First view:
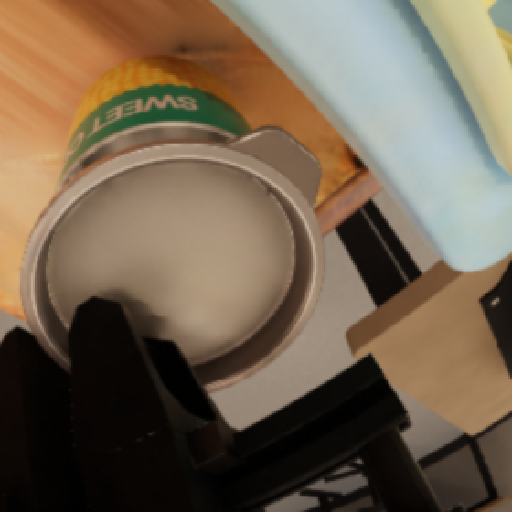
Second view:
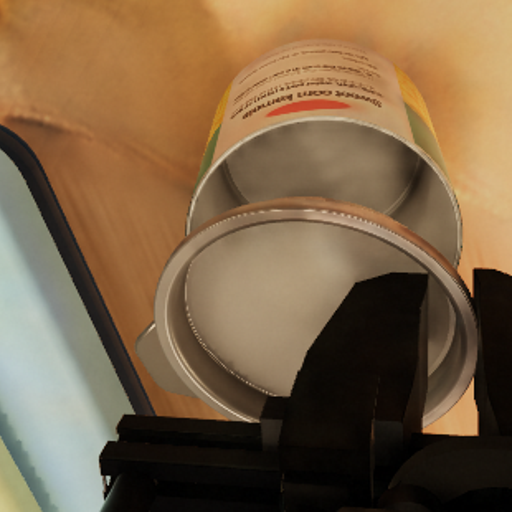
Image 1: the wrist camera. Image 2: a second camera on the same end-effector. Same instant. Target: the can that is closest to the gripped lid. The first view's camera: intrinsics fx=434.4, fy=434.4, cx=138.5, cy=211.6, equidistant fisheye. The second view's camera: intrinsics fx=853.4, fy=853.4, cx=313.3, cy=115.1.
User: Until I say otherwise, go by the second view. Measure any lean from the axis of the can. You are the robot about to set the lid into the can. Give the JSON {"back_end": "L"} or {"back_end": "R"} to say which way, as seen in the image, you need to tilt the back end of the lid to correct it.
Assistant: {"back_end": "R"}
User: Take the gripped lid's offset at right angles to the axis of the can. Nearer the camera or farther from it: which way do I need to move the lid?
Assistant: Nearer the camera.
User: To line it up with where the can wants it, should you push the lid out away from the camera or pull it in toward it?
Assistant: Pull in
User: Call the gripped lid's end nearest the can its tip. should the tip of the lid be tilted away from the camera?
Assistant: yes
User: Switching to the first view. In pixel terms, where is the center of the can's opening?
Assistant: [169, 231]
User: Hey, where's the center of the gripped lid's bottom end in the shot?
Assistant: [172, 273]
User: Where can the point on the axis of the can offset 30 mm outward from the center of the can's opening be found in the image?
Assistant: [180, 326]
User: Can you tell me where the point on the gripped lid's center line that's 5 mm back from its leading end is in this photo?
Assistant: [175, 287]
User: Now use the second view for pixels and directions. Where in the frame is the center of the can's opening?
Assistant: [324, 243]
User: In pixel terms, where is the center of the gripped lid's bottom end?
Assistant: [319, 306]
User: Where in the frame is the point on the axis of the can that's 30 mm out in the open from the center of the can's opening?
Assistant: [326, 328]
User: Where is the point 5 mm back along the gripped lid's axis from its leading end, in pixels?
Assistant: [315, 324]
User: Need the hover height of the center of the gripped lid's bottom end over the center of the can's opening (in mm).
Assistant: 18 mm
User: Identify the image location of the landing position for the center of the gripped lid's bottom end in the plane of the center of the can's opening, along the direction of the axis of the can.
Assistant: [318, 256]
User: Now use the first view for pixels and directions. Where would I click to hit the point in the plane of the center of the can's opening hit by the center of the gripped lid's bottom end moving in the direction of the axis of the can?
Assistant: [166, 220]
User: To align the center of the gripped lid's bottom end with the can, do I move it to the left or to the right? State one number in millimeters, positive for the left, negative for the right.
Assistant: 0
